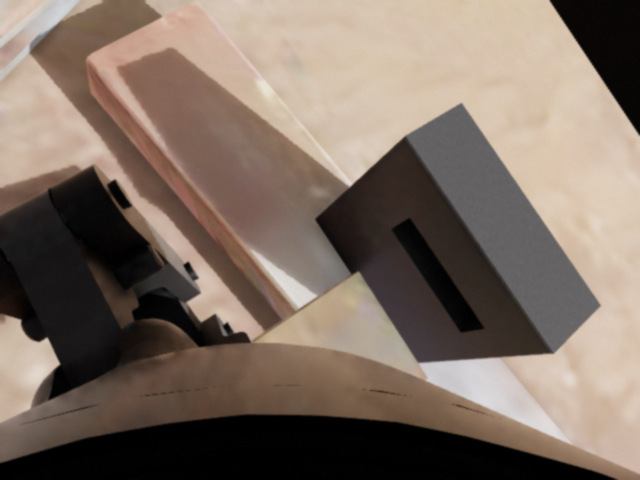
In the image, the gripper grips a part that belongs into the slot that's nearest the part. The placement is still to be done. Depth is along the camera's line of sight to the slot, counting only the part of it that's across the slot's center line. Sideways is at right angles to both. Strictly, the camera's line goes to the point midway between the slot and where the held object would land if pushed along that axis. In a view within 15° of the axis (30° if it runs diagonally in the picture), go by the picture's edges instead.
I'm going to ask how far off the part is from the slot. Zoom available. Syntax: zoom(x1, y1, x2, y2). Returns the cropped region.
zoom(270, 200, 540, 470)
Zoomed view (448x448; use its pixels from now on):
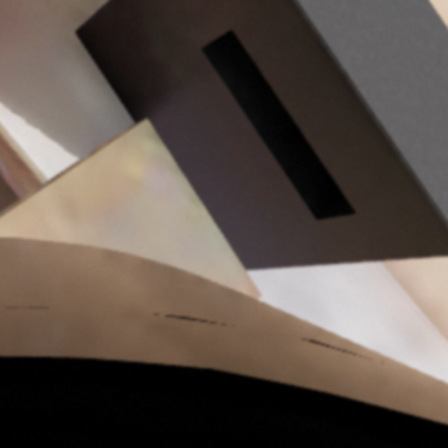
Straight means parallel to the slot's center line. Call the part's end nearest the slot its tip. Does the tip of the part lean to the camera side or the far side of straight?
It leans to the far side, by 5.4°.
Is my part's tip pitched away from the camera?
Yes.
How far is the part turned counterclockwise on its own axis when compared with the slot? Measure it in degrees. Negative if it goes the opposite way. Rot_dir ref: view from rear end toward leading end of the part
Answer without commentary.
-0.3
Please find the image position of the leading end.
(192, 210)
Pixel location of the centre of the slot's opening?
(275, 127)
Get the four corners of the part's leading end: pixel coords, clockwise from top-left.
(125, 128), (147, 117), (263, 296), (235, 299)
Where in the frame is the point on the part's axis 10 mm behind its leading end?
(163, 232)
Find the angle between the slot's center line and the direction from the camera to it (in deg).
57.4°
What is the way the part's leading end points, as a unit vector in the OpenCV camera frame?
[0.74, -0.46, 0.50]
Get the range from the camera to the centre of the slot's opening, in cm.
22.4 cm
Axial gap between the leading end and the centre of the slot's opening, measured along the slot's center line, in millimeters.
33.3 mm
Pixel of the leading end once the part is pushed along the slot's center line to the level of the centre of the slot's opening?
(284, 137)
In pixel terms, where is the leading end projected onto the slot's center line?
(183, 199)
